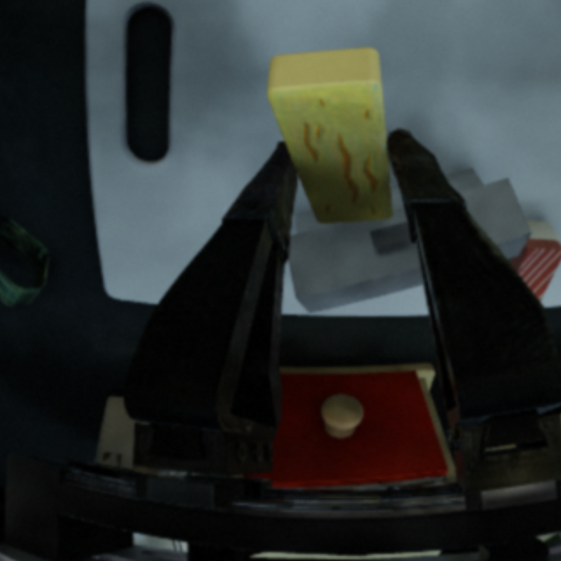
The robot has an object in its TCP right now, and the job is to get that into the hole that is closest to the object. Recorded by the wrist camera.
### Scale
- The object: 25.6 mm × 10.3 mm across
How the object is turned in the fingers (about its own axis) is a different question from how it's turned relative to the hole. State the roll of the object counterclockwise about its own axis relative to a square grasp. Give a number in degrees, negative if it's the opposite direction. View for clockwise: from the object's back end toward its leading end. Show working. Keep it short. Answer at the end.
Across its leading end, its midline runs from (318, 210) to (391, 205)
Square in the fingers, that would run from (318, 210) to (391, 206)
So it's rolled about 1° counterclockwise
=> 1
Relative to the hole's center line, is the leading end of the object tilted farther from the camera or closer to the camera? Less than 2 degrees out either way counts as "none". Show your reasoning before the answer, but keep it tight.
Leading end at (354, 208)
50 mm back along its center line: (336, 130)
If it were straight, that would be at (335, 132)
The difference has a component of 2.0 px farther from the camera
At about 3.25 px/mm, that's 2.0 / 3.25 = 0.6 mm
Its back end leans asin(0.6 / 50) = 1° that way, so its leading end points closer to the camera
=> none
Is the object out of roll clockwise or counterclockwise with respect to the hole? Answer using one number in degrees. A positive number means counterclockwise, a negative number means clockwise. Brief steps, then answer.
Across its leading end, its midline runs from (318, 210) to (391, 205)
Matched to the hole, that would run from (319, 217) to (390, 199)
So it's rolled about 11° clockwise
=> -11
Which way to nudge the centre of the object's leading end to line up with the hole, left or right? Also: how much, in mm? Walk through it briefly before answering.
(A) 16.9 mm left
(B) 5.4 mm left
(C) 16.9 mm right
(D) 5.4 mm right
Leading end at (354, 208), hole at (405, 235)
Gap along the axis ≈ 32.1 mm
Pushed straight in, it lands at (362, 239)
Its miss has a component of 42.5 px left
Scale that way ≈ 2.52 px/mm
Offset = 42.5 / 2.52 = 16.9 mm
=> C
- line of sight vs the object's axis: 25 degrees
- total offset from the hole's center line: 16.9 mm
